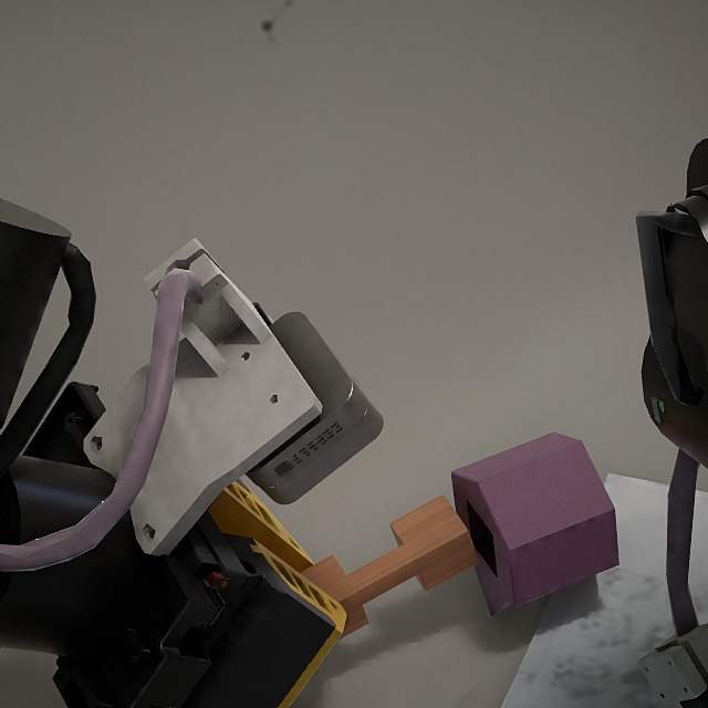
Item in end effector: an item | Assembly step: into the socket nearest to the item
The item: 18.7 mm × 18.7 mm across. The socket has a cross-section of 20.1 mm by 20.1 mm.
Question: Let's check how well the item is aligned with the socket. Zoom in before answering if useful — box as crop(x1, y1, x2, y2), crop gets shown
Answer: crop(300, 370, 560, 630)
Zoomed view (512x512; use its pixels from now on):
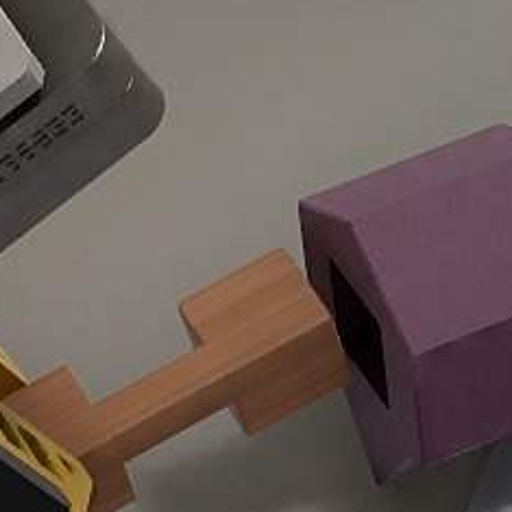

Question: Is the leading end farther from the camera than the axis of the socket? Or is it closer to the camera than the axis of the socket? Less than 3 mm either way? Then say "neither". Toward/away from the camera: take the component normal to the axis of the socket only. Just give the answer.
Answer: neither

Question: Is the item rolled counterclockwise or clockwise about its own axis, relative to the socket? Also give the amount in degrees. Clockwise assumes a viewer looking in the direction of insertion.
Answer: clockwise, 6°
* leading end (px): [319, 312]

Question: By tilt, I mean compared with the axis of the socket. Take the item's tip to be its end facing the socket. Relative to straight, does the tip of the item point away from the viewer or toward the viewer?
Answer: toward

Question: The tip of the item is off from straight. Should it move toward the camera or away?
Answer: away
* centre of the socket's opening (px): [358, 333]
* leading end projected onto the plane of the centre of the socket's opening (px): [343, 302]
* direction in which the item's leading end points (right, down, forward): [0.87, -0.47, 0.12]

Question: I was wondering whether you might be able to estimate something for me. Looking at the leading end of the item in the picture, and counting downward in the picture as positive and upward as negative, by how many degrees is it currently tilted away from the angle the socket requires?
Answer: -7°
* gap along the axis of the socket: 4.6 mm
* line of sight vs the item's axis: 83°
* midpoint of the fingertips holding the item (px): [41, 456]

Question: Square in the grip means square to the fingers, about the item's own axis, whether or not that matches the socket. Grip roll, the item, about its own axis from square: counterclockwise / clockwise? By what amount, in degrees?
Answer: counterclockwise, 1°
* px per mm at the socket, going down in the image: 6.0
